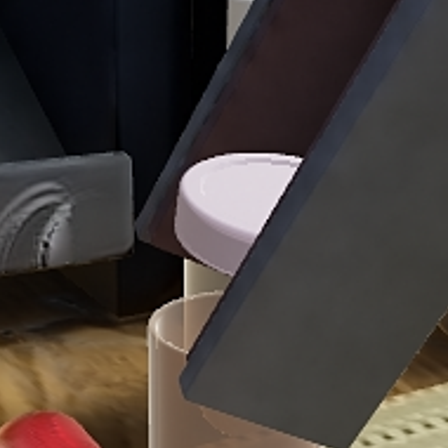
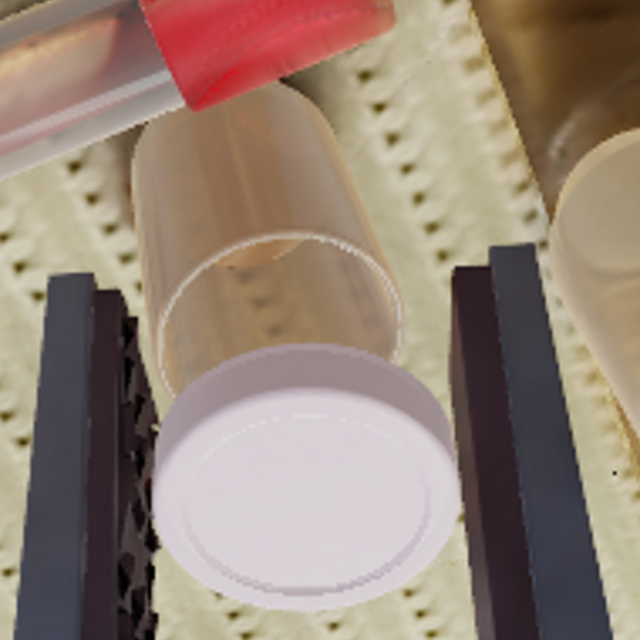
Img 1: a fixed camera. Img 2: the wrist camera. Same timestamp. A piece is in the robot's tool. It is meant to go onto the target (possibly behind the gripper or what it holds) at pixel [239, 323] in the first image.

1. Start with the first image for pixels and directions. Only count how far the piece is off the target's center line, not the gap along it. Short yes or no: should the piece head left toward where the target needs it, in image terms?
Yes
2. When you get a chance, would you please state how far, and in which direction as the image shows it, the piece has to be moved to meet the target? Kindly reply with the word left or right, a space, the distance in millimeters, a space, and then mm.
left 4 mm
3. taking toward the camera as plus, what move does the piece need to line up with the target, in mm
+1 mm
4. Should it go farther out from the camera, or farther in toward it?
Farther in toward the camera, 1 mm.
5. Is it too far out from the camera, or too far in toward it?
Too far out from the camera, 1 mm.
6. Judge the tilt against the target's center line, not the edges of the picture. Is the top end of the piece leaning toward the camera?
Yes
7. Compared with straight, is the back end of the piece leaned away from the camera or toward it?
Toward the camera
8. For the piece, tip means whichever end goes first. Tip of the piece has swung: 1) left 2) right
1
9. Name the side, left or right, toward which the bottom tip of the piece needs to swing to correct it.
right
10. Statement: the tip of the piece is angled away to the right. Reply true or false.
false
